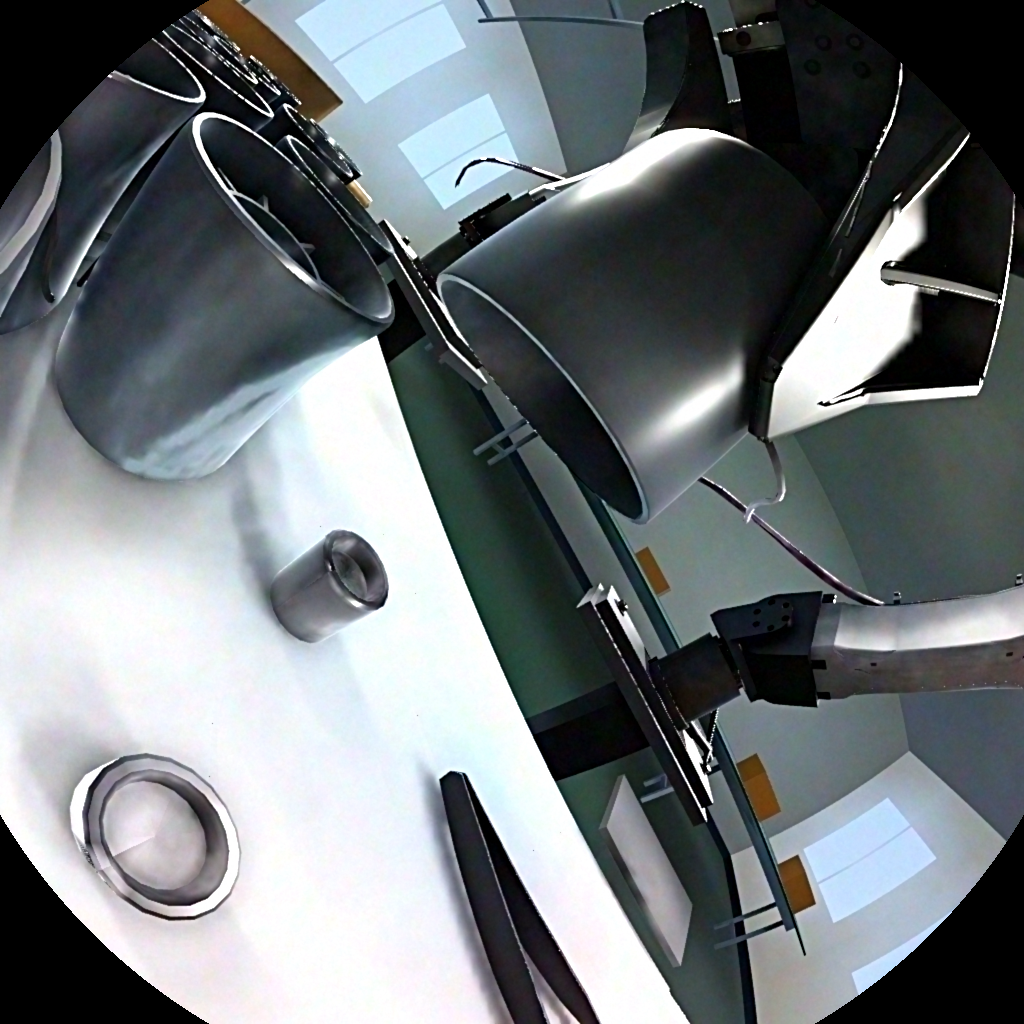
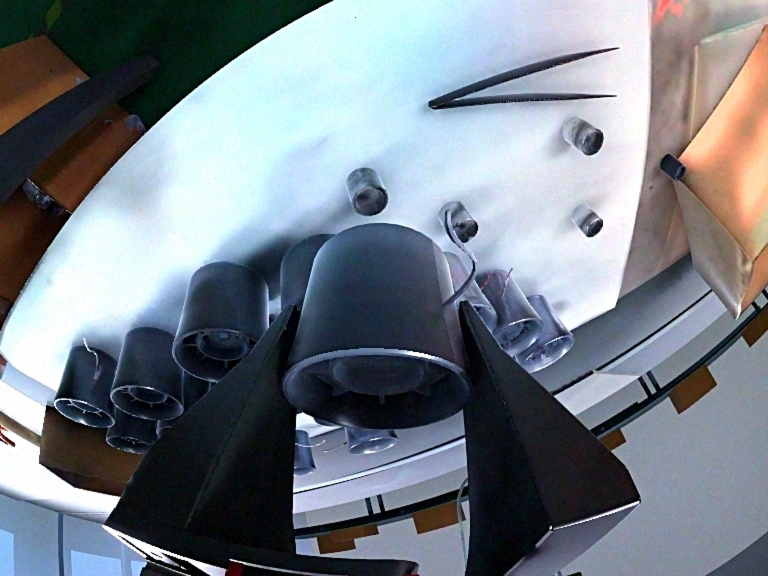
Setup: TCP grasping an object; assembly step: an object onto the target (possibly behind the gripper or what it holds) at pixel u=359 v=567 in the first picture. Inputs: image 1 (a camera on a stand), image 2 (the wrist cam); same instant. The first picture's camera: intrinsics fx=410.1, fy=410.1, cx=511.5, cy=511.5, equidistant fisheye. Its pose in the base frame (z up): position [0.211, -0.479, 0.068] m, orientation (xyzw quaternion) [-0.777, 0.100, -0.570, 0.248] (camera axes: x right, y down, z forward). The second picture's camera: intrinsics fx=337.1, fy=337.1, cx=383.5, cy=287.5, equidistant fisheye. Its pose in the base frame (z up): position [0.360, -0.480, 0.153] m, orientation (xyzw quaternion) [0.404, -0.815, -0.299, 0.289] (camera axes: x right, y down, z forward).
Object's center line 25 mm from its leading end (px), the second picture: (379, 331)
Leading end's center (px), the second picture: (380, 277)
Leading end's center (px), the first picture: (537, 403)

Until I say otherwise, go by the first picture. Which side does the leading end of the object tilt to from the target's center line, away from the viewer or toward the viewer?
Toward

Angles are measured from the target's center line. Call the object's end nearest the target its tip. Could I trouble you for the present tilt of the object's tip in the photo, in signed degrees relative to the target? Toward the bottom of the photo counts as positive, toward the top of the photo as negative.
+8°

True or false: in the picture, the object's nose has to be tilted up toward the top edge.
True
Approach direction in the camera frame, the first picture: [-0.84, 0.50, 0.23]
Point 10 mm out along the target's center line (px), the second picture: (374, 213)
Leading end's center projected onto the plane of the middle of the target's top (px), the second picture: (360, 212)
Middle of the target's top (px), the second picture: (370, 202)
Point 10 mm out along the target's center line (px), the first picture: (396, 543)
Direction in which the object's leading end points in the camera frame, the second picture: [0.01, -0.74, 0.67]
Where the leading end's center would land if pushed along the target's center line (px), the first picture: (342, 535)

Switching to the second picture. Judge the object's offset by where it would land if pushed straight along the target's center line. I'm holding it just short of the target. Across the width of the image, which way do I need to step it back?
To the right.
